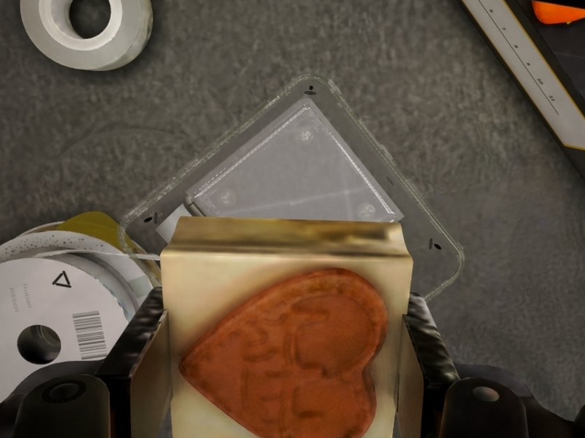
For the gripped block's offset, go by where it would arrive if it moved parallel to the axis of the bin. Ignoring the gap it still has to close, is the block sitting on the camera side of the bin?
Yes
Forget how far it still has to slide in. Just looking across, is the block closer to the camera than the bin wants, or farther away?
closer
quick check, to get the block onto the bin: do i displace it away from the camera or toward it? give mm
away from the camera, 6.8 mm
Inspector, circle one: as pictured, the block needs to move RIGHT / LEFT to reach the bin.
Right
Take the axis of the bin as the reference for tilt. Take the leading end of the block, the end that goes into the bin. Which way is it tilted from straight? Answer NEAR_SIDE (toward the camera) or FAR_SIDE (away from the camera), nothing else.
NEAR_SIDE
